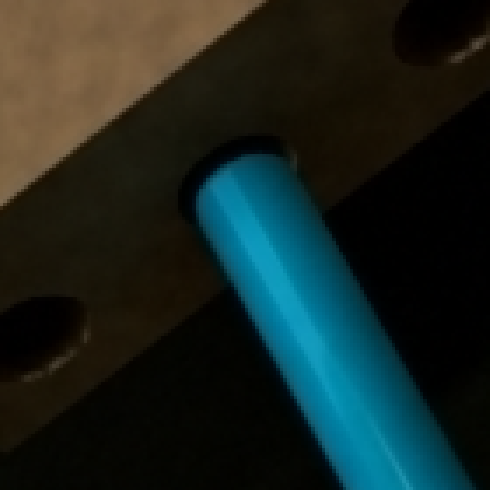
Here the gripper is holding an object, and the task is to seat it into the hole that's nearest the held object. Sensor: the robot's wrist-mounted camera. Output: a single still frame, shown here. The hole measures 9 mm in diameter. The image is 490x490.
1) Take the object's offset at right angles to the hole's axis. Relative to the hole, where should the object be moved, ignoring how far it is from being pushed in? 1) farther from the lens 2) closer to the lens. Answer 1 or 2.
1
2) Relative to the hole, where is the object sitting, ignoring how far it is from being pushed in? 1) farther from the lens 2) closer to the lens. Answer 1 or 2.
2
